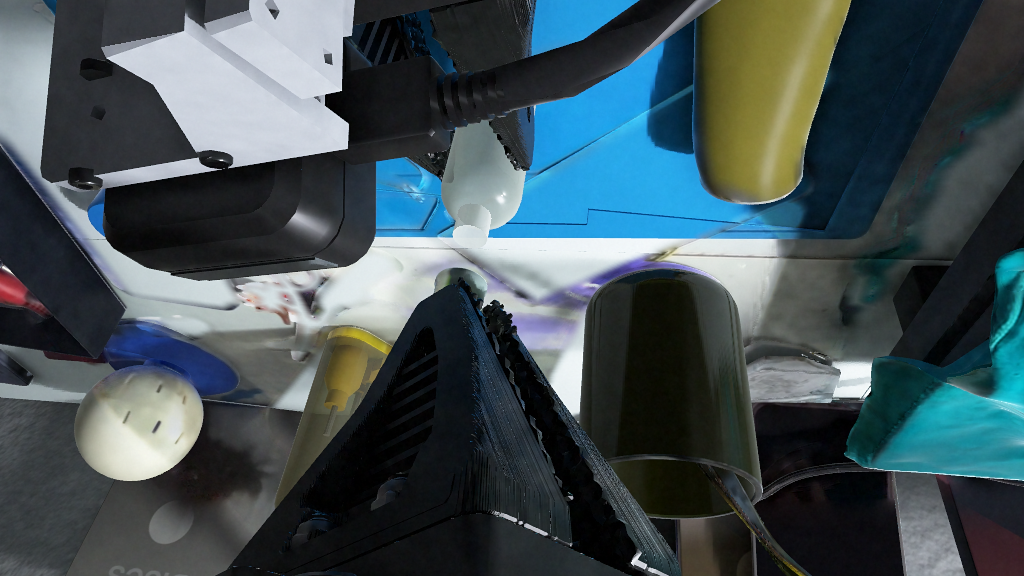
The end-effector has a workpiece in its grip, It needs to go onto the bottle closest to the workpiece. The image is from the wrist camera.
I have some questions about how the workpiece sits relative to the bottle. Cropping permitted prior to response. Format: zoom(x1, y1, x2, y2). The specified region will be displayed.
zoom(400, 190, 540, 330)
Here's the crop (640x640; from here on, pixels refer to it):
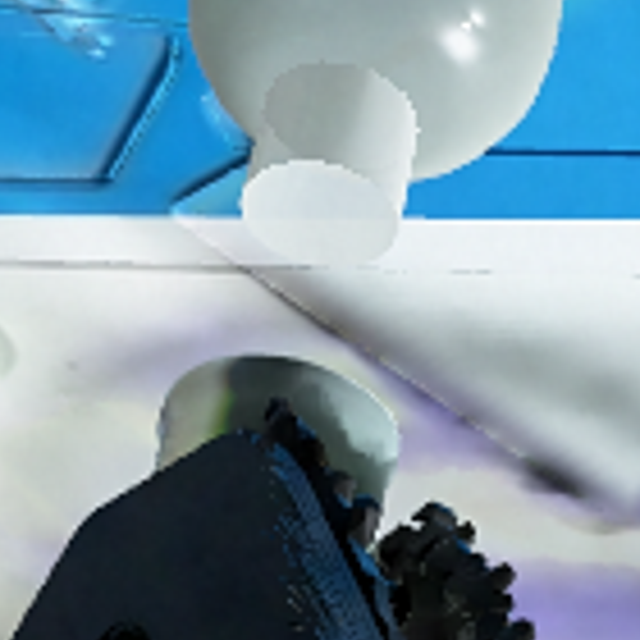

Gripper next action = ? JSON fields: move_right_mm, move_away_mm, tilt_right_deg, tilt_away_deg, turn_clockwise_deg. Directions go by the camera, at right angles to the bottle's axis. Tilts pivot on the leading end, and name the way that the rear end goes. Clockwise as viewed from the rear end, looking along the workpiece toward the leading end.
{"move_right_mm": -0.4, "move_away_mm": 5.4, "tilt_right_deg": 0, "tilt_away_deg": 0, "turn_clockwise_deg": 0}
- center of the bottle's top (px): (319, 216)
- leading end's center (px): (280, 429)
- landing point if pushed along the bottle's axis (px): (336, 165)
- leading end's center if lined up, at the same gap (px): (263, 476)
